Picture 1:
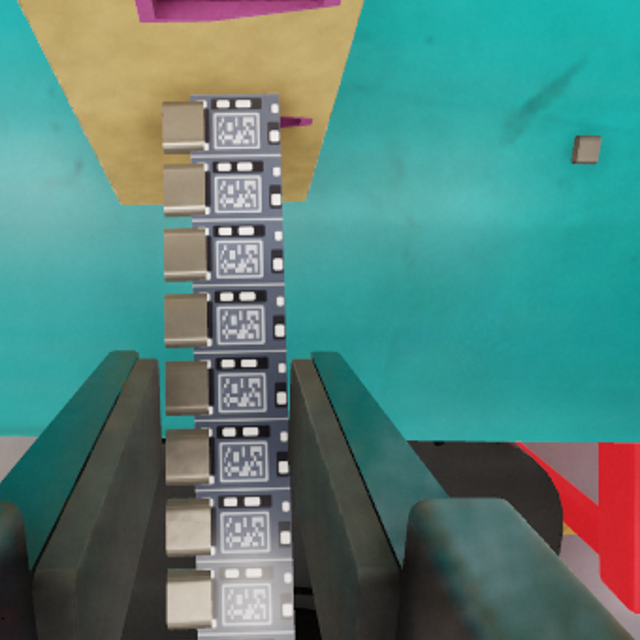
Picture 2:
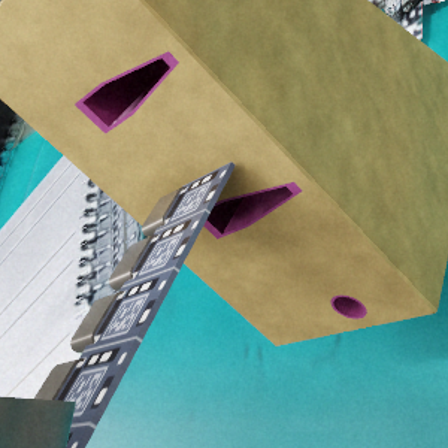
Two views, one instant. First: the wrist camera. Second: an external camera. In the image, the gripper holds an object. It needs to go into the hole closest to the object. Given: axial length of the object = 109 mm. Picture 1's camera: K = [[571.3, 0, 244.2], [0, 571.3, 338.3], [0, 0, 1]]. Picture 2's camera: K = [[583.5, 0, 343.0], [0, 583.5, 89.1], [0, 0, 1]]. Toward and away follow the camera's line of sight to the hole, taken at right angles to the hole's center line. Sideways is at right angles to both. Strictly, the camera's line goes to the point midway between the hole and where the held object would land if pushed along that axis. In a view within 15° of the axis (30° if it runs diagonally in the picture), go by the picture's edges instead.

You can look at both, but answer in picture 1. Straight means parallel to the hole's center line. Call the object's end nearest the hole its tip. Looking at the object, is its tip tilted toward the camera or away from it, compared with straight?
toward

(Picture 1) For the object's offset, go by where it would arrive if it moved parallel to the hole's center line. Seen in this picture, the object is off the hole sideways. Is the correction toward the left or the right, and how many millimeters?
Toward the right, 2.9 mm

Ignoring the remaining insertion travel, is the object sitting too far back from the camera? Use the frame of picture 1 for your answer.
No.
